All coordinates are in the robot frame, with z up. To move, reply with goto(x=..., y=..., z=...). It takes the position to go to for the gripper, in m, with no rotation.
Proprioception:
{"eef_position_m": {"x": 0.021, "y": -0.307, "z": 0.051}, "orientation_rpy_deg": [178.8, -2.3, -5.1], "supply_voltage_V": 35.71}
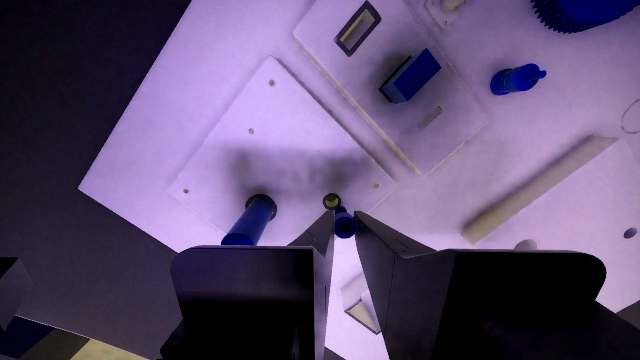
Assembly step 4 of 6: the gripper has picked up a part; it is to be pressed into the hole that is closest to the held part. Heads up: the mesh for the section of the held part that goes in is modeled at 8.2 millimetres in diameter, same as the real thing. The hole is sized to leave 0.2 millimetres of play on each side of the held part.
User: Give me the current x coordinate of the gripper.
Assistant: 0.021 m

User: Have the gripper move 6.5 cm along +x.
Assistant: goto(x=0.086, y=-0.307, z=0.051)

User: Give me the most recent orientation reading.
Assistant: [178.8, -2.3, -5.1]
